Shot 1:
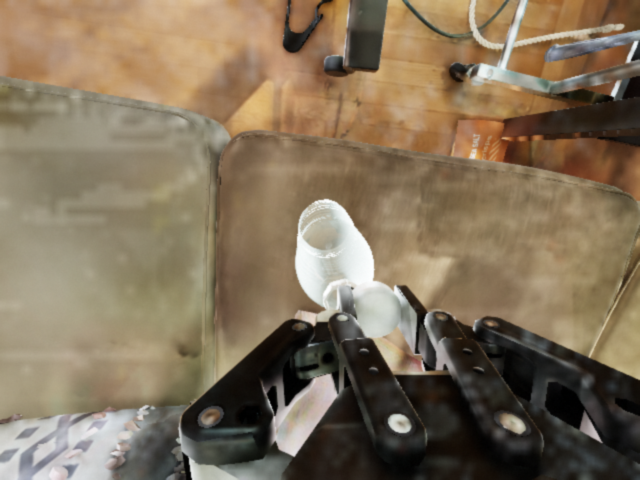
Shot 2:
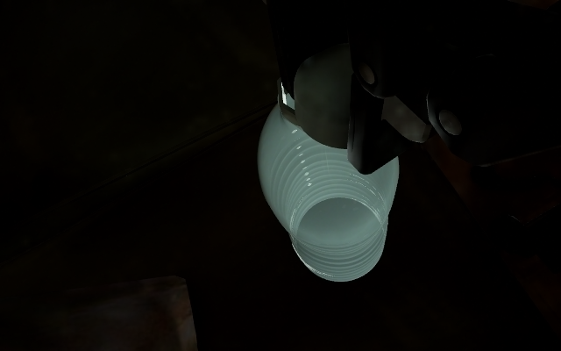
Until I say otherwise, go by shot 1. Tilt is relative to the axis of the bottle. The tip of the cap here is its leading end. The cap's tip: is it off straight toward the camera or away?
Away, by 9.1°.

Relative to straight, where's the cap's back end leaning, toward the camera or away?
It's leaning toward the camera.

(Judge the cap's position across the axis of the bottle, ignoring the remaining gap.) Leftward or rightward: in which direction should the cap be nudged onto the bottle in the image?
Leftward

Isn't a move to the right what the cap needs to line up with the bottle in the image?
No

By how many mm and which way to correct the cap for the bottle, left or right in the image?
15.2 mm left
